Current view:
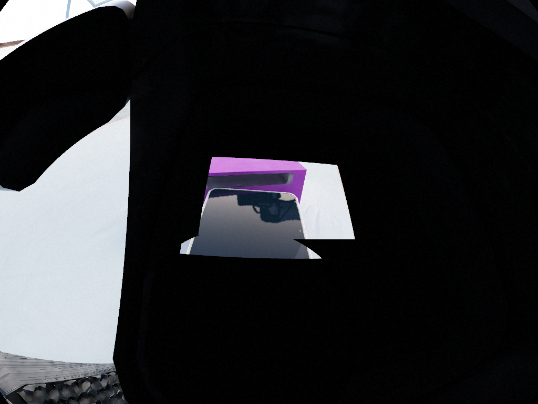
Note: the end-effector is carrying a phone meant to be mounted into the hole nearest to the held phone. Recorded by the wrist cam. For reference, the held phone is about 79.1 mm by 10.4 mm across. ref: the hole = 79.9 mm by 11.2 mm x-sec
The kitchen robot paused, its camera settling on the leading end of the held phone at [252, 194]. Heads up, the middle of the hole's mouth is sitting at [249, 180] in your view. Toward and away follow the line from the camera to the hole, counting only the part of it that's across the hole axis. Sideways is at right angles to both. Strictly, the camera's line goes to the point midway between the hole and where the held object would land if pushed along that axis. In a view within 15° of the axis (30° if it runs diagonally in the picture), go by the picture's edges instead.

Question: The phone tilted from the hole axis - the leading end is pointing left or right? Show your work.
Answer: Leading end at [252, 194]
50 mm back along its center line: [250, 229]
If it were straight, that would be at [271, 227]
The difference has a component of 18.4 px left
At about 1.37 px/mm, that's 18.4 / 1.37 = 13.4 mm
Its back end leans asin(13.4 / 50) = 16° that way, so its leading end points right
Final answer: right
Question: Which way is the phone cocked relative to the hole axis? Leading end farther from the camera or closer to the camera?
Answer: farther
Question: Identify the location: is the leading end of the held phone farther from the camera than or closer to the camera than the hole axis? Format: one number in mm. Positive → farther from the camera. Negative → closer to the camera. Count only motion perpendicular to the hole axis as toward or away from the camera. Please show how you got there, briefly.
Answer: Leading end at [252, 194], hole at [249, 180]
Gap along the axis ≈ 12.8 mm
Pushed straight in, it lands at [249, 187]
Its miss has a component of 6.4 px farther from the camera
Scale that way ≈ 0.91 px/mm
Offset = 6.4 / 0.91 = 7.0 mm
Final answer: 7.0
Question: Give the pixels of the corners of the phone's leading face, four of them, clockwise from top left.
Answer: [214, 186], [292, 192], [290, 201], [214, 196]
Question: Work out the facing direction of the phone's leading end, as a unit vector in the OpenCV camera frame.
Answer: [-0.03, -0.54, 0.84]
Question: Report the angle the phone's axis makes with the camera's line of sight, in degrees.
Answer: 31
